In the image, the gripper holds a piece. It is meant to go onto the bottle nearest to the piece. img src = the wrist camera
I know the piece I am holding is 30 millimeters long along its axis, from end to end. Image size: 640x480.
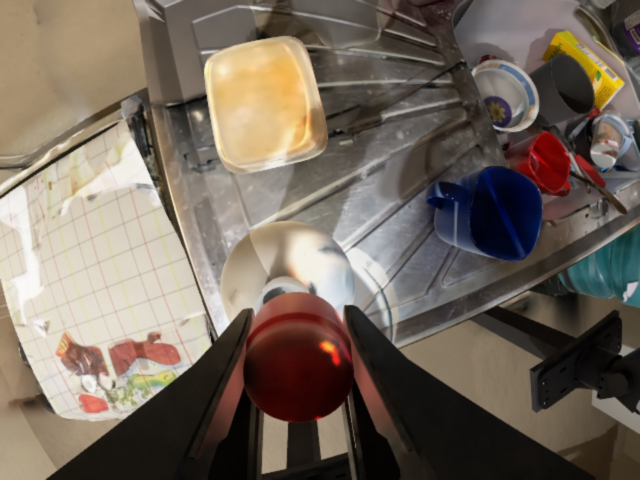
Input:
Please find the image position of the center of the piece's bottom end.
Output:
[297, 334]
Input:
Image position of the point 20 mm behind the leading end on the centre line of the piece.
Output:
[298, 363]
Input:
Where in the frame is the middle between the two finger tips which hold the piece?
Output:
[297, 325]
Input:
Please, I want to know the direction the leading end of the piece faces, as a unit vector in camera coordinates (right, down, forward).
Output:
[-0.07, -0.09, 0.99]
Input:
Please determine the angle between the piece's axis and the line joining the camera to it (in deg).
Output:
21
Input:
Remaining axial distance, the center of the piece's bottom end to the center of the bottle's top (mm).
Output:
Unclear from nearly end-on: roughly 23 to 37 mm. A look from the side would settle it.
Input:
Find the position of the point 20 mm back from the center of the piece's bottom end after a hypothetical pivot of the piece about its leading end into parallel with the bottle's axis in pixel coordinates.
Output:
[297, 360]
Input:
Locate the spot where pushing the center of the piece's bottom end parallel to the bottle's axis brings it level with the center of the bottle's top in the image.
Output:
[298, 311]
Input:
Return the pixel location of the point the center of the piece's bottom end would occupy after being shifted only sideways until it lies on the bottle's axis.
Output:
[280, 334]
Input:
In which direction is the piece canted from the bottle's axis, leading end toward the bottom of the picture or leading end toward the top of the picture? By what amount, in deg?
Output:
3° up
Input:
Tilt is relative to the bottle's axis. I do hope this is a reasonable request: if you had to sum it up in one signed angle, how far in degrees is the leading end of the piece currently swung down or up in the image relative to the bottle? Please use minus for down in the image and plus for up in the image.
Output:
+3°
